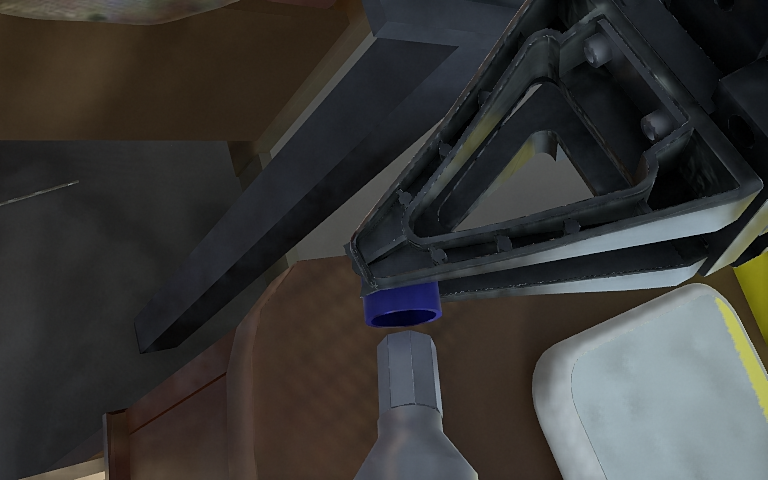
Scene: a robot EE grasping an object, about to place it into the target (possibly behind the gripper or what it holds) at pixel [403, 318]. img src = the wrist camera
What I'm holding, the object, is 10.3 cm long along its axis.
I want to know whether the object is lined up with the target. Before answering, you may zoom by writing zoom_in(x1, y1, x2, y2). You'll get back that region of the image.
zoom_in(280, 250, 510, 480)
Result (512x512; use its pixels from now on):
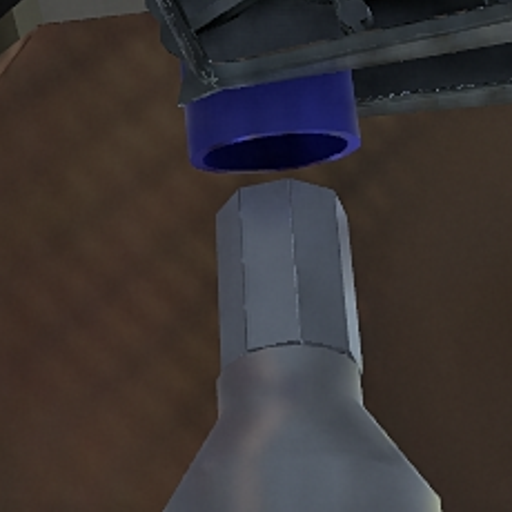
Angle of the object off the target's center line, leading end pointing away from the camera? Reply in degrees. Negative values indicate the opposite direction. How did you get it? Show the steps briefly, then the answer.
If it were straight, the object would be seen about 79° from end-on
It's seen about 57° from end-on
Its rear end leans 79 - 57 = 22° closer to the camera, so its leading end points farther from the camera
=> 22
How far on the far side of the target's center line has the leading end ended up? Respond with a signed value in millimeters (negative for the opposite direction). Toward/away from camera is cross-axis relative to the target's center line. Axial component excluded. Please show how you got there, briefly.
Leading end at (281, 215), target at (275, 152)
Gap along the axis ≈ 5.8 mm
Pushed straight in, it lands at (275, 162)
Its miss has a component of 9.7 px farther from the camera
Scale that way ≈ 2.14 px/mm
Offset = 9.7 / 2.14 = 4.5 mm
=> 4.5
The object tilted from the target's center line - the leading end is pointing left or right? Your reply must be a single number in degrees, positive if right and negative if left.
2
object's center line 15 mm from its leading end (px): (291, 344)
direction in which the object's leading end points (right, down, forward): [-0.04, -0.74, 0.67]
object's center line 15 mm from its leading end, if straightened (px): (297, 361)
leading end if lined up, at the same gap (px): (281, 207)
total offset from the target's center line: 4.5 mm
